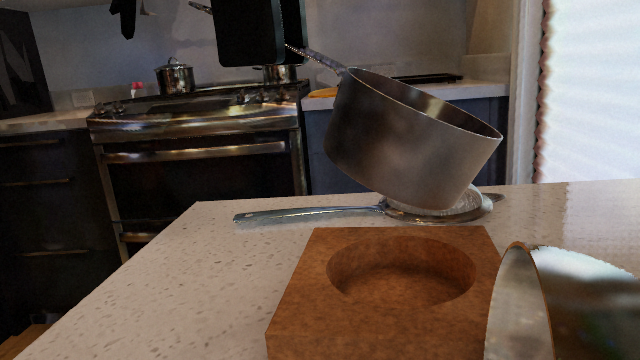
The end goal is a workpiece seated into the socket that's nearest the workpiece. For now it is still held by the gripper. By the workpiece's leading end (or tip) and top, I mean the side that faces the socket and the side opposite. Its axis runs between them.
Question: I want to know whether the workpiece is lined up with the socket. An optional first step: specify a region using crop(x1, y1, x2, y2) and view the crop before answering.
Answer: crop(200, 20, 540, 360)
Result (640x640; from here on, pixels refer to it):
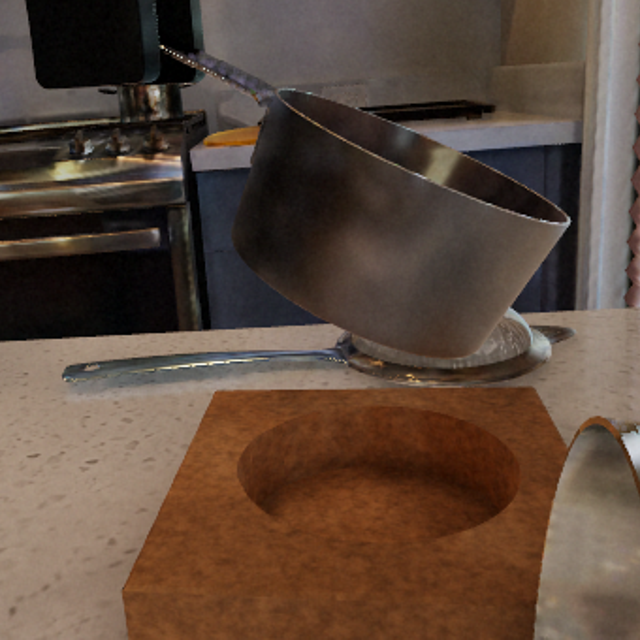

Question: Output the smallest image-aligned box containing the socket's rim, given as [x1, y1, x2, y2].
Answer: [237, 405, 520, 542]

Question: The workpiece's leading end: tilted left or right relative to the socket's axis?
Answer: Left

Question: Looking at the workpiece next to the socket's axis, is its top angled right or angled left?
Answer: Right

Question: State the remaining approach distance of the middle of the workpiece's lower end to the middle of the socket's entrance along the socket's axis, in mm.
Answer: 39.2 mm

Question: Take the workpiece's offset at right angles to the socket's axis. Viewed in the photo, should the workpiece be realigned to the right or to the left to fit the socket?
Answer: Right

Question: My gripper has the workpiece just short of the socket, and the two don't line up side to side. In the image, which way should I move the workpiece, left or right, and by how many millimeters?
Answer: Right, 2.5 mm

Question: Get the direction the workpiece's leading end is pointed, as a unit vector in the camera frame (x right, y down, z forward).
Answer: [-0.36, 0.85, 0.38]

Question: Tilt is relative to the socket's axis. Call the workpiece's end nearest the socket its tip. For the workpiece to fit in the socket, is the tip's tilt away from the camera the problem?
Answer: Yes

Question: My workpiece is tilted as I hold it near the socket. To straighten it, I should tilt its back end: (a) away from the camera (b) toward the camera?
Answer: a

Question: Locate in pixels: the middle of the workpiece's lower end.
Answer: (353,284)

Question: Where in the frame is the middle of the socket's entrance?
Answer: (373,462)

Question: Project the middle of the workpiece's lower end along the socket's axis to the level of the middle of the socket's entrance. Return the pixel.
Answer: (361,469)

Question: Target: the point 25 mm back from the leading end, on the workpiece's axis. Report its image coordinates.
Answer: (413,163)

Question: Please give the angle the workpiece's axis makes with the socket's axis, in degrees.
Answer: 27°
